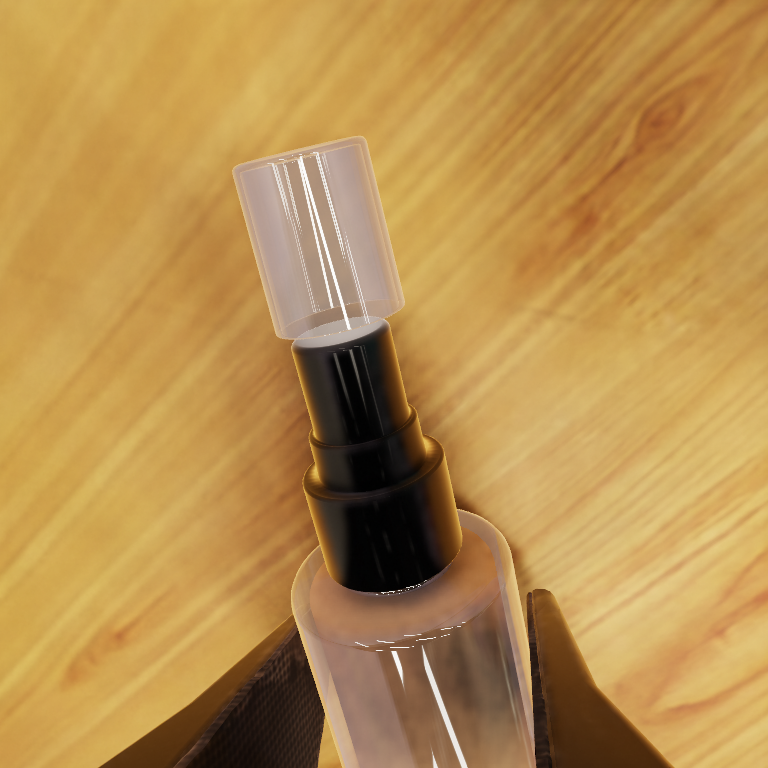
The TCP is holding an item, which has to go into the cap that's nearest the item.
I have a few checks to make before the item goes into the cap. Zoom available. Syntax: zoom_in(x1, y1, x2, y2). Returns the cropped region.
zoom_in(110, 230, 530, 650)
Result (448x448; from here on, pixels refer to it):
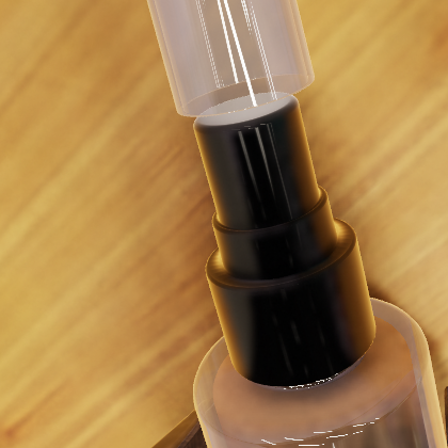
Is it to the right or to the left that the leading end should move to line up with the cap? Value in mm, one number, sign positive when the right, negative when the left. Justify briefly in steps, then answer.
Leading end at [244, 108], cap at [245, 93]
Gap along the axis ≈ 1.4 mm
Pushed straight in, it lands at [241, 97]
Its miss has a component of 5.1 px to the left
Scale that way ≈ 7.33 px/mm
Offset = 5.1 / 7.33 = 0.7 mm
So: 0.7
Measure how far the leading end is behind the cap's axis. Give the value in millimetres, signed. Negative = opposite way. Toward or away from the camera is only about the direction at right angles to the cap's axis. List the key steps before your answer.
Leading end at [244, 108], cap at [245, 93]
Gap along the axis ≈ 1.4 mm
Pushed straight in, it lands at [241, 97]
Its miss has a component of 2.9 px toward the viewer
Scale that way ≈ 1.49 px/mm
Offset = 2.9 / 1.49 = 1.9 mm
So: -1.9
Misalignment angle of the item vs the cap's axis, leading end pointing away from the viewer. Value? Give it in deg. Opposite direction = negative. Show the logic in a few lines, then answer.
Leading end at [244, 108]
50 mm back along its center line: [320, 407]
If it were straight, that would be at [322, 413]
The difference has a component of 6.6 px away from the viewer
At about 3.86 px/mm, that's 6.6 / 3.86 = 1.7 mm
Its back end leans asin(1.7 / 50) = 2° that way, so its leading end points toward the viewer
So: -2
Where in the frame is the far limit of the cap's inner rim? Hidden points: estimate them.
[242, 82]
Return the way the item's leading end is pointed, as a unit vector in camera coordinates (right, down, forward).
[-0.22, -0.92, -0.33]
